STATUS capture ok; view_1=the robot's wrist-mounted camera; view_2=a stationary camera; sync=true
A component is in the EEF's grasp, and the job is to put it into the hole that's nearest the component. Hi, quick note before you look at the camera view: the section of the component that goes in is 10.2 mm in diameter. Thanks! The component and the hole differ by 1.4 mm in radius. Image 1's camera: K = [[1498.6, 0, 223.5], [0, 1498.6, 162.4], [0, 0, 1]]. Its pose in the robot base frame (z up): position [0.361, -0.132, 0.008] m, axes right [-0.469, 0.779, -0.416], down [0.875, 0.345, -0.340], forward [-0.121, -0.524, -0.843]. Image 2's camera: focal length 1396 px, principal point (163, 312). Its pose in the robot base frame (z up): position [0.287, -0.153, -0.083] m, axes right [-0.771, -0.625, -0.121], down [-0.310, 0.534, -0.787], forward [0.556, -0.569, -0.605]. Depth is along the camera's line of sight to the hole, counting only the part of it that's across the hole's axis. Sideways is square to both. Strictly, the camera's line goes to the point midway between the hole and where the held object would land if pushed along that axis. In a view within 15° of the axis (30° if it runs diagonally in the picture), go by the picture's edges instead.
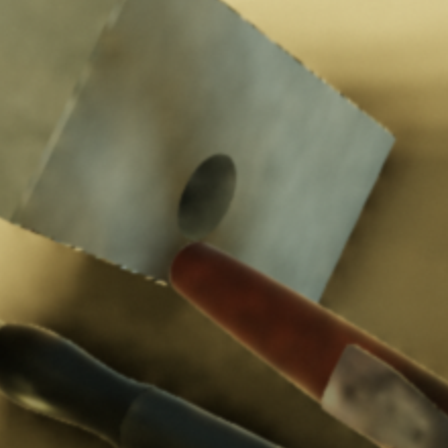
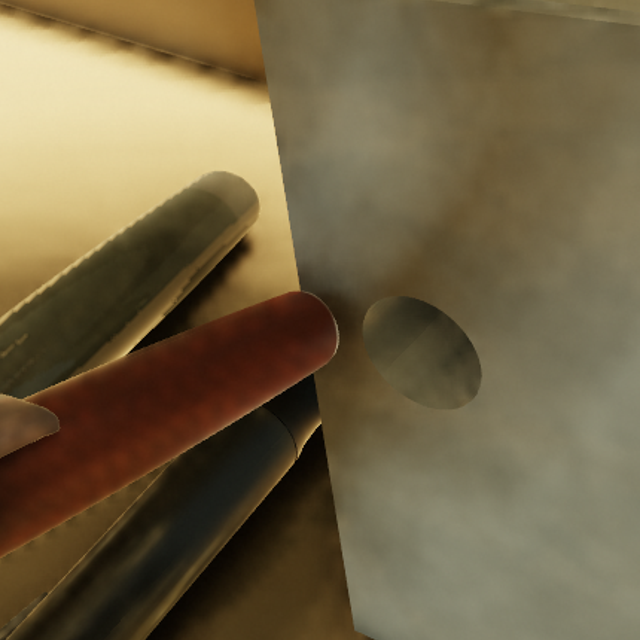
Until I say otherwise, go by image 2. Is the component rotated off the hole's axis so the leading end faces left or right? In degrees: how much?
right, 12°
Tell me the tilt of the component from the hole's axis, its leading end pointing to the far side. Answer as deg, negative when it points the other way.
7
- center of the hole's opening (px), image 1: (207, 197)
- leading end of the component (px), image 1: (189, 265)
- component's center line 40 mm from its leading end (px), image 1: (393, 400)
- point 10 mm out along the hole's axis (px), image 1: (264, 223)
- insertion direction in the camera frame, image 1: [-0.78, -0.35, 0.52]
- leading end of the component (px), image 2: (310, 326)
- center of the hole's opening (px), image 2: (420, 353)
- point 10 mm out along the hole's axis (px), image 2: (363, 414)
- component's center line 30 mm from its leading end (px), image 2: (77, 444)
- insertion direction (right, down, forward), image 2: [0.63, -0.53, 0.57]
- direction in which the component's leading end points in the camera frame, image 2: [0.71, -0.32, 0.63]
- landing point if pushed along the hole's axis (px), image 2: (333, 305)
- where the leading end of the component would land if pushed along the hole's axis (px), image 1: (168, 254)
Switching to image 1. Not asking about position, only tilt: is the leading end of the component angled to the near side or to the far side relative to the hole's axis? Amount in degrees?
far side, 13°
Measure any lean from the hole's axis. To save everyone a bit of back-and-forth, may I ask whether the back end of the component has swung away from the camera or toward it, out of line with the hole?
Toward
